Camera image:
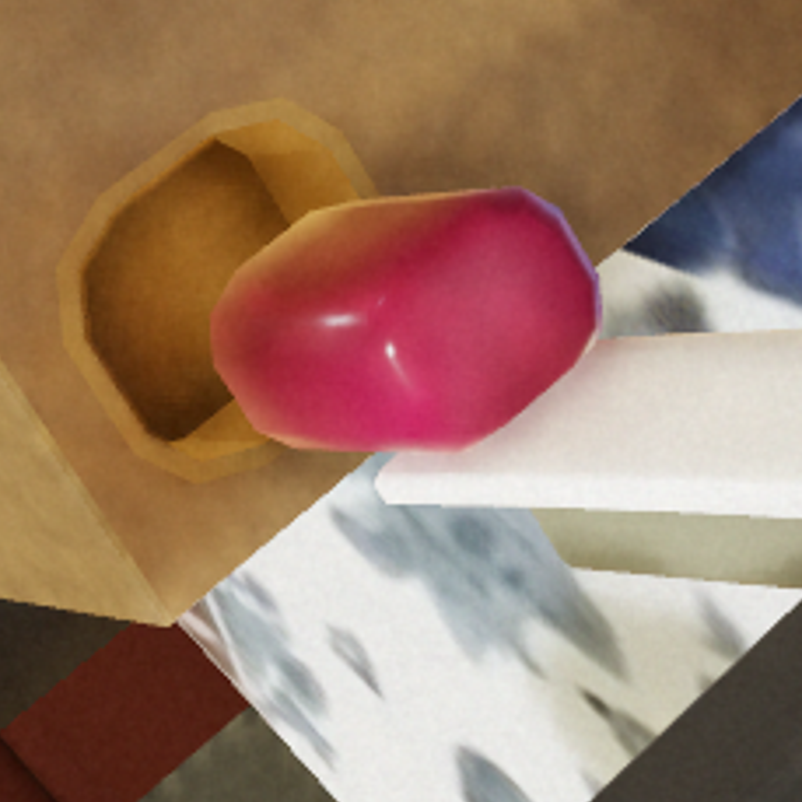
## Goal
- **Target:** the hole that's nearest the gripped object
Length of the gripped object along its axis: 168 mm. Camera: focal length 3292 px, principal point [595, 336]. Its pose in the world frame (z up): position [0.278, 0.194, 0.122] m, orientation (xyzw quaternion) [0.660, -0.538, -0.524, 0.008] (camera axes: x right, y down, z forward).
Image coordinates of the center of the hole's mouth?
[239, 289]
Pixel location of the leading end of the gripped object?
[311, 323]
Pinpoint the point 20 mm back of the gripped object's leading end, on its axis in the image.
[501, 323]
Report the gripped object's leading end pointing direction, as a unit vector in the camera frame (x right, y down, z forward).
[-0.56, 0.00, 0.83]
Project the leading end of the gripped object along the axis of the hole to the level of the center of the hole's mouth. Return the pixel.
[252, 323]
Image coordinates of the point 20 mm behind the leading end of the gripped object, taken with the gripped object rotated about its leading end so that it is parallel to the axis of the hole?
[498, 323]
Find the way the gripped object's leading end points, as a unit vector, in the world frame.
[-0.51, 0.86, 0.01]
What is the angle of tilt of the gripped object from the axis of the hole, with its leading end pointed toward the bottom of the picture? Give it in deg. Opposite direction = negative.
0
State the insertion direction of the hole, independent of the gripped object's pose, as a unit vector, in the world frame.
[-0.51, 0.86, 0.00]
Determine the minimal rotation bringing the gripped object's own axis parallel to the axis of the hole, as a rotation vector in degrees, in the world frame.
[0, 0, 0]
